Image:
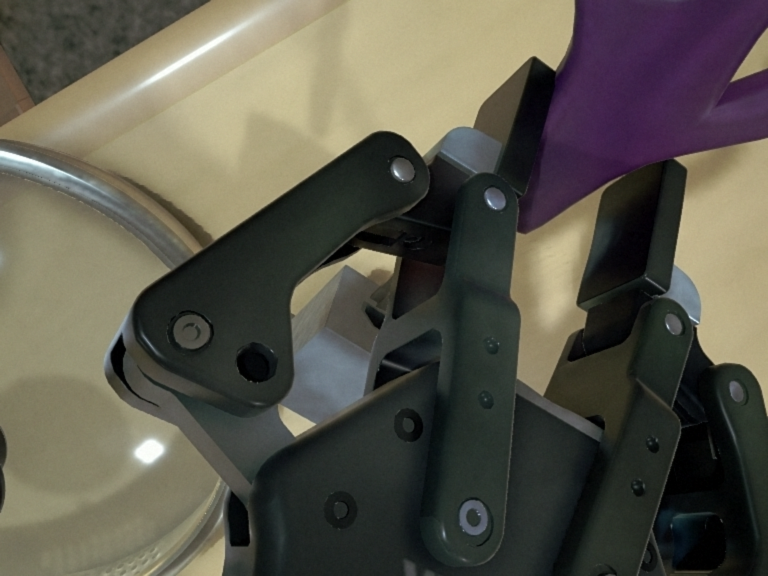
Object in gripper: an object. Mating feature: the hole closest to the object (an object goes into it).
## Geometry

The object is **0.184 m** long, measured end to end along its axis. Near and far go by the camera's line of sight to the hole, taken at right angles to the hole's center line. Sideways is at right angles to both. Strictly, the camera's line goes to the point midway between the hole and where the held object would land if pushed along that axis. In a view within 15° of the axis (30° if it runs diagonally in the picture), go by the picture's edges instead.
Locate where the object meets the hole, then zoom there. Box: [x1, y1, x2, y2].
[320, 240, 430, 350]
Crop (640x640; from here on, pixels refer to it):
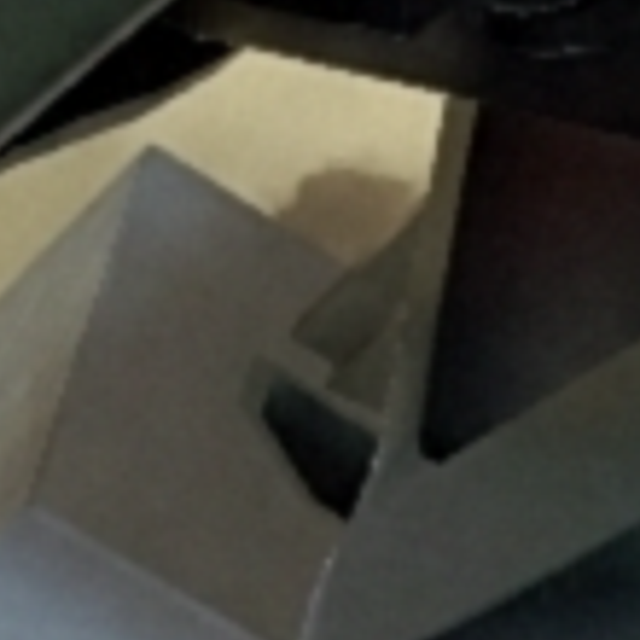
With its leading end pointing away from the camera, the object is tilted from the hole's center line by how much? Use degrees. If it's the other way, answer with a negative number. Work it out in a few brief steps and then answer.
Leading end at (350, 382)
10 mm back along its center line: (434, 307)
If it were straight, that would be at (449, 293)
The difference has a component of 19.0 px towards the camera
At about 11.58 px/mm, that's 19.0 / 11.58 = 1.6 mm
Its back end leans asin(1.6 / 10) = 9° that way, so its leading end points away from the camera
Final answer: +9
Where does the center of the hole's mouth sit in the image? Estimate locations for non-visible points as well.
(364, 480)
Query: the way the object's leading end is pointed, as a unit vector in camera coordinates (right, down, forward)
[-0.47, 0.43, 0.77]
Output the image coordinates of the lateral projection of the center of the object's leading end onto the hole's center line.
(387, 460)
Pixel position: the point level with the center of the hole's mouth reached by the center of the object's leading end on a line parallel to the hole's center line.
(328, 402)
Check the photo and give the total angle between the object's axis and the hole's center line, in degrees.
9
